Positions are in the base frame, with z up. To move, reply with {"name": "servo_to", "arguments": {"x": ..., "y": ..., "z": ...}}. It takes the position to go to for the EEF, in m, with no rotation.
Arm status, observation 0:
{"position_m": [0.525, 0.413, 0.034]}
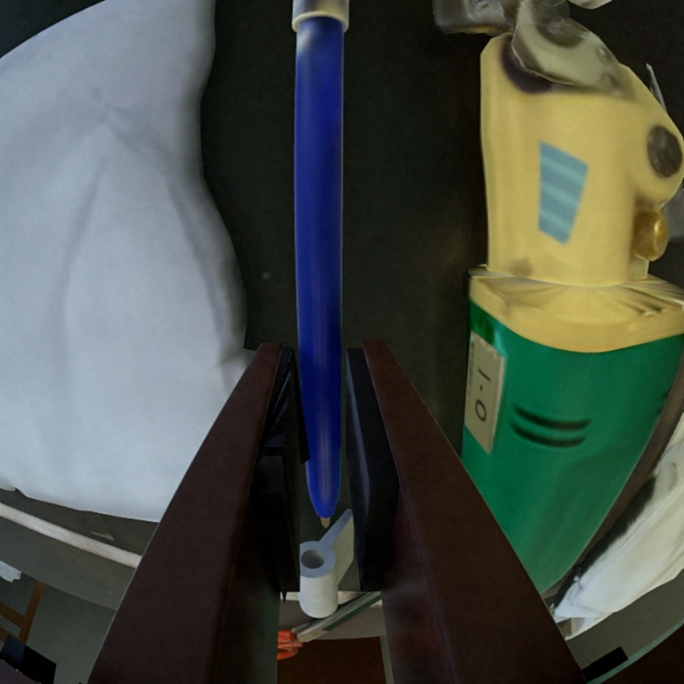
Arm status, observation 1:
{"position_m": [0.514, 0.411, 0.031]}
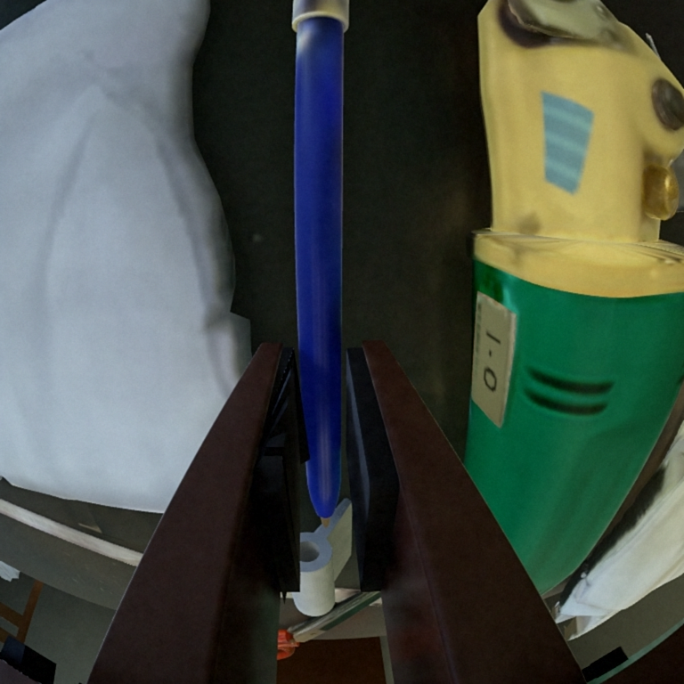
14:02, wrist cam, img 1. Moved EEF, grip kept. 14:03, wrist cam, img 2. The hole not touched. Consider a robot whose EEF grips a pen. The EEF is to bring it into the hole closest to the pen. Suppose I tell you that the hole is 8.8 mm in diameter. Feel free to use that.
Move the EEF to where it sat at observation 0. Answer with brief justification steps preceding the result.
Now at [0.514, 0.411, 0.031]
Move by [0.011, 0.002, 0.003]
x: 0.514 + 0.011 = 0.525
y: 0.411 + 0.002 = 0.413
z: 0.031 + 0.003 = 0.034
=> {"name": "servo_to", "arguments": {"x": 0.525, "y": 0.413, "z": 0.034}}
